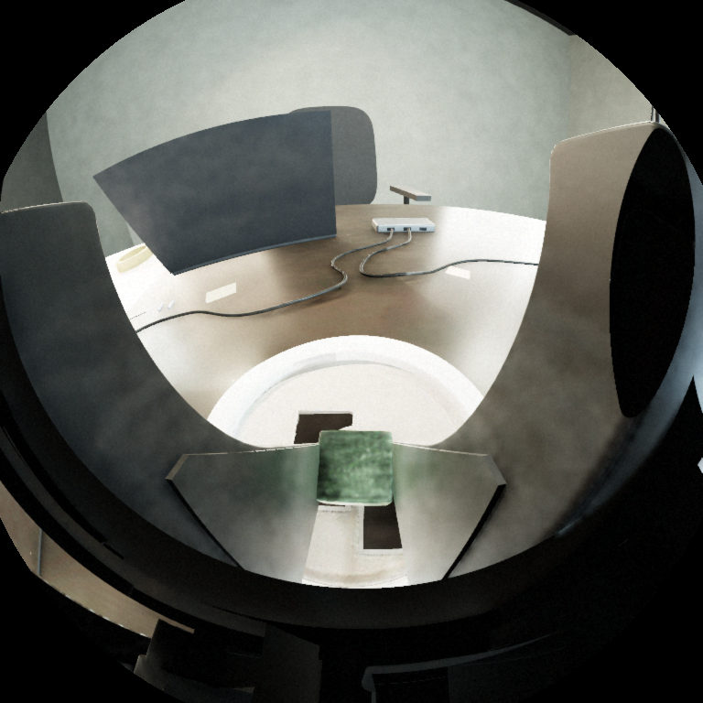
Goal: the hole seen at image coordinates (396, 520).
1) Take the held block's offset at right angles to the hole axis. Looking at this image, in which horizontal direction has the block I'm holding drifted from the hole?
To the left.
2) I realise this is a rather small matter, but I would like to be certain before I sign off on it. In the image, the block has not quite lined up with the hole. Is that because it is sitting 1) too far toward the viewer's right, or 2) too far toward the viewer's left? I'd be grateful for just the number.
2
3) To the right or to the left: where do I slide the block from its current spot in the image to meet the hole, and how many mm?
To the right, 18.7 mm
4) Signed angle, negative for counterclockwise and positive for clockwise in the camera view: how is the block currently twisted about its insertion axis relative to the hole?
3.1°
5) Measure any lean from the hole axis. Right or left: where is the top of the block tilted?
left
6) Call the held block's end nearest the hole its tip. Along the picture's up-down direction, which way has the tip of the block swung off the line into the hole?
Upward
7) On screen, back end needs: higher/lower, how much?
Higher, 11.0°
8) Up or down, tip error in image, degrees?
Up 11.0°
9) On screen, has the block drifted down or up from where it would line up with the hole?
Up
